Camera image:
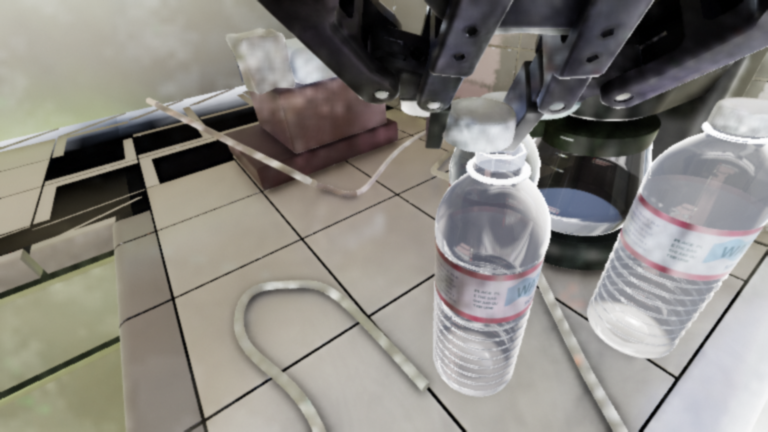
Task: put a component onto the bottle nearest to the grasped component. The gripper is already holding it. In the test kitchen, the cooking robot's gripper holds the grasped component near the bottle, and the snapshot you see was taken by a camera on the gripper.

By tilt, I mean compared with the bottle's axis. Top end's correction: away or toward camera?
away
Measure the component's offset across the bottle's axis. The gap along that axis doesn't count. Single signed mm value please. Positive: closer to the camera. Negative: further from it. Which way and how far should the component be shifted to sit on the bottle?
-21.3
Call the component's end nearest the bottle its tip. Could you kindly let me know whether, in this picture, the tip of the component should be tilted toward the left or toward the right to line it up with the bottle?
The tip should be tilted toward the right.
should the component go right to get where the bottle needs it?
yes
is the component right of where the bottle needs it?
no
